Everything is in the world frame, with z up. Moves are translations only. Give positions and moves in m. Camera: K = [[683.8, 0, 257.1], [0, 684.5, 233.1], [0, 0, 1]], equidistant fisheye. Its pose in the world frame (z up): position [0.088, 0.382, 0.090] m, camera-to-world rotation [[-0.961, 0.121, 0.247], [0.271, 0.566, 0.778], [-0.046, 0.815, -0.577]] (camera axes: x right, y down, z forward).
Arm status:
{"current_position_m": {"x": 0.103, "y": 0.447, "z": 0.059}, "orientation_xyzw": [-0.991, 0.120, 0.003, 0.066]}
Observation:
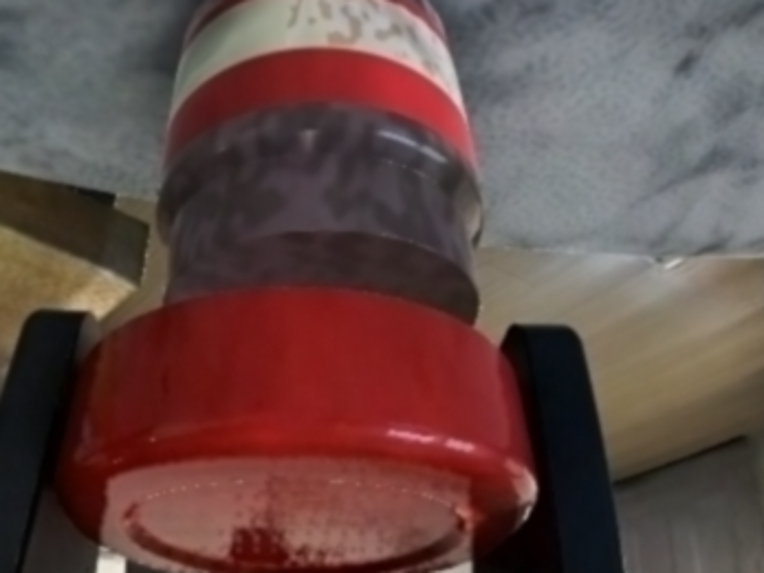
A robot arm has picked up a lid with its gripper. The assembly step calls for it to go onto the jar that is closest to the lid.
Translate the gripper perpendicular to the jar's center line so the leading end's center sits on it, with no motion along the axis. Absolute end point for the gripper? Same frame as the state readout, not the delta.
{"x": 0.103, "y": 0.458, "z": 0.059}
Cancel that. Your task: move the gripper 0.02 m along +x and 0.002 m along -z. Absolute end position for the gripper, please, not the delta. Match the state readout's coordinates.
{"x": 0.123, "y": 0.447, "z": 0.057}
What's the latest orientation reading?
[-0.991, 0.120, 0.003, 0.066]
